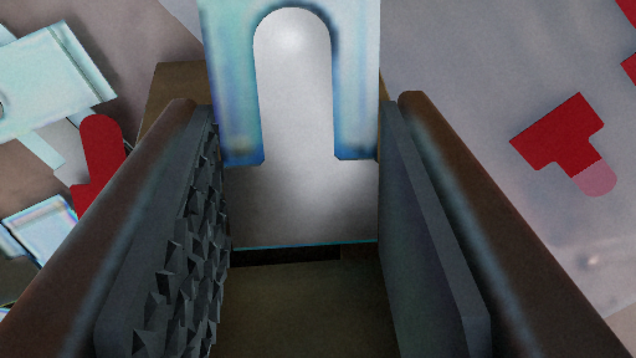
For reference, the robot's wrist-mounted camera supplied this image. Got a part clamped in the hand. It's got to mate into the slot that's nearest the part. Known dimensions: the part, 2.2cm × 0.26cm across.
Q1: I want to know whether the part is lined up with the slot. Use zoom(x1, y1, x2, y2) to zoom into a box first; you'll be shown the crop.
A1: zoom(120, 0, 470, 350)
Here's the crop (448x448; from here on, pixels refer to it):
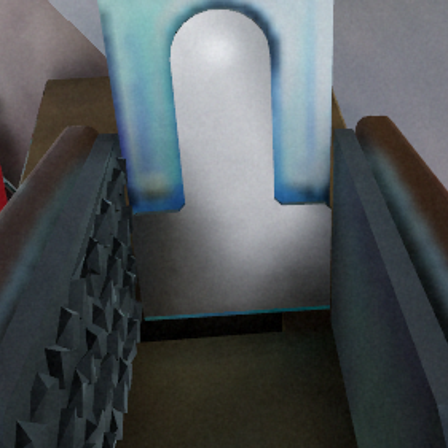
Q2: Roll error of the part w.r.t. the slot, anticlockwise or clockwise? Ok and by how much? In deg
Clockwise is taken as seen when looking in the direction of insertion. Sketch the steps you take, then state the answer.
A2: Across its leading end, its midline runs from [146, 318] to [328, 306]
Matched to the slot, that would run from [146, 320] to [327, 304]
So it's rolled about 2° clockwise
Answer: Clockwise, 2°
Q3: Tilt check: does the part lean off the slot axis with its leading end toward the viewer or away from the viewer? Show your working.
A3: Leading end at [237, 312]
30 mm back along its center line: [222, 84]
If it were straight, that would be at [226, 87]
The difference has a component of 3.7 px away from the viewer
At about 4.6 px/mm, that's 3.7 / 4.6 = 0.8 mm
Its rear end leans asin(0.8 / 30) = 2° that way, so its leading end points toward the viewer
Answer: Toward
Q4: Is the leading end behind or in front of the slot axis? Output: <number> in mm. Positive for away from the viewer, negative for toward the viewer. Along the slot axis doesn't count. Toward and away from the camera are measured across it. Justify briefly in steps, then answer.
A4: Leading end at [237, 312], slot at [190, 328]
Gap along the axis ≈ 2.6 mm
Pushed straight in, it lands at [238, 328]
Its miss has a component of 4.0 px toward the viewer
Scale that way ≈ 5.63 px/mm
Offset = 4.0 / 5.63 = 0.7 mm
Answer: -0.7
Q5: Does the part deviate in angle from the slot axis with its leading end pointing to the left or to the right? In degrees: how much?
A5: Right, 1°
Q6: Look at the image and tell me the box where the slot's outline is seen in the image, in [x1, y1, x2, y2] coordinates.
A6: [94, 310, 285, 346]
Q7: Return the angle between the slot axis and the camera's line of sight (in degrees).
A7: 47°
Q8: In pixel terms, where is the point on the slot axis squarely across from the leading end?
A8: [188, 312]
